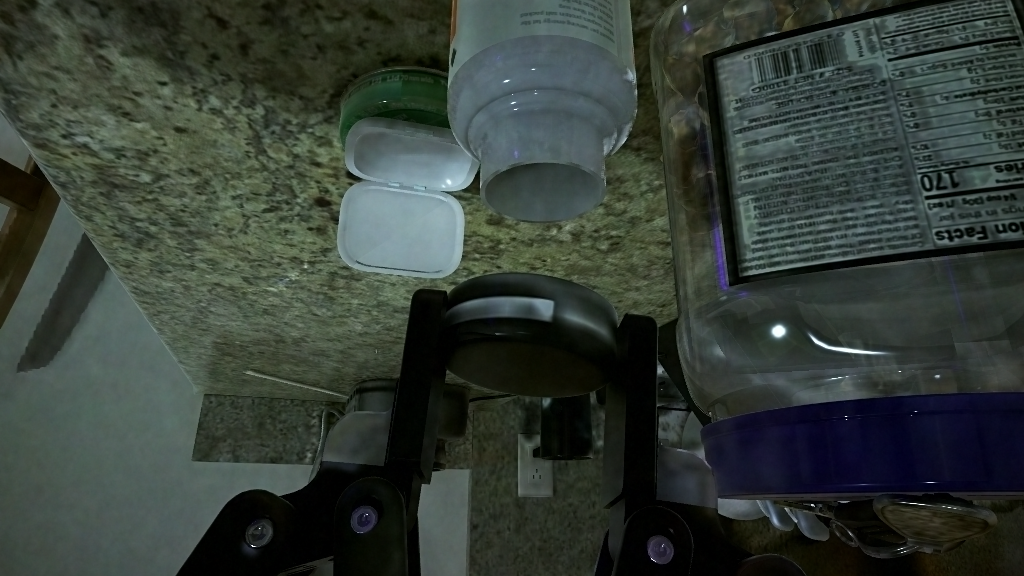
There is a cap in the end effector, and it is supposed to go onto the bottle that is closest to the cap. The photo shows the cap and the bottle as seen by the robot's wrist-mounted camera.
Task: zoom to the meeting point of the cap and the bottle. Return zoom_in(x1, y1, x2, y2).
zoom_in(320, 0, 700, 380)
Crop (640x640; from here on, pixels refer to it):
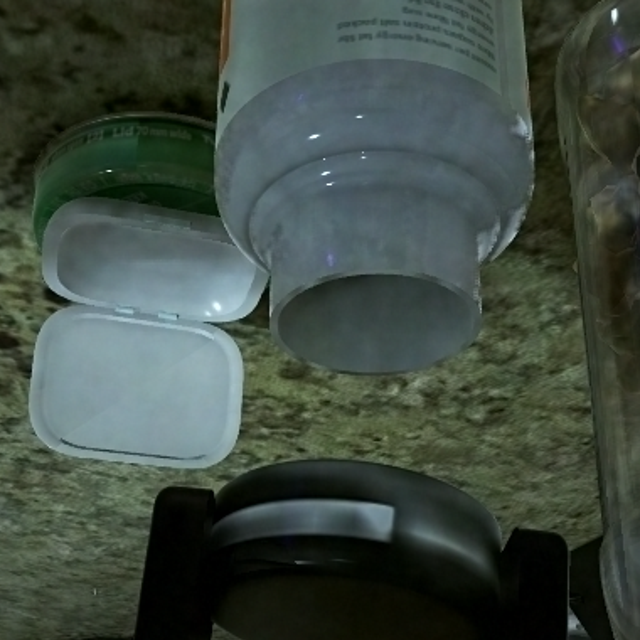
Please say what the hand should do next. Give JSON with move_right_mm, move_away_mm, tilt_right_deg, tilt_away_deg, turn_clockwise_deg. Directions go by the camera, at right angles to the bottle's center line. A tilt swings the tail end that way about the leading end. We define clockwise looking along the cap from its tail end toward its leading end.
{"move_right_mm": 3.1, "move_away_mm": -0.5, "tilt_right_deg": 6, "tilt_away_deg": 7, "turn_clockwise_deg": 0}
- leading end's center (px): (355, 527)
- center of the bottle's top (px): (374, 327)
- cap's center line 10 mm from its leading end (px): (347, 594)
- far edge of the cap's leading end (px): (355, 581)
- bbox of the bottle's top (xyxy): [269, 268, 481, 376]
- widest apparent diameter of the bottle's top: 213 px
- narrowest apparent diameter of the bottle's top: 107 px
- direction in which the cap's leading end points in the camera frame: [0.12, -0.88, 0.45]
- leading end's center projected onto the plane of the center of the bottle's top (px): (354, 329)
